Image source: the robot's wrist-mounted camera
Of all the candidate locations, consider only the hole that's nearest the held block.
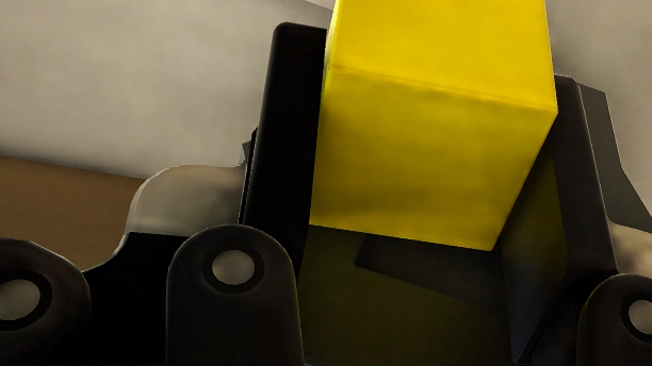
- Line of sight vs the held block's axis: 45 degrees

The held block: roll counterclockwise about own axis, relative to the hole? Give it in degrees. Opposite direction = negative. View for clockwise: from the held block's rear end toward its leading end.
12
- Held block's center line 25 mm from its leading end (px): (440, 43)
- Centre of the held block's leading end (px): (400, 165)
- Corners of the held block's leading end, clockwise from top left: (316, 84), (487, 118), (494, 257), (293, 223)

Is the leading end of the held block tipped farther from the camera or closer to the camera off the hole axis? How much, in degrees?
Farther, 2 degrees
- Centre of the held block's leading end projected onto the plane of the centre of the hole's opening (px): (388, 199)
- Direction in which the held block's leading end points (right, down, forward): [-0.27, 0.71, 0.65]
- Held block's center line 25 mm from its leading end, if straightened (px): (442, 41)

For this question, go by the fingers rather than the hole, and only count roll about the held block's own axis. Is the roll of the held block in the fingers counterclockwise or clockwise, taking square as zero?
Clockwise
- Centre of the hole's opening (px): (476, 221)
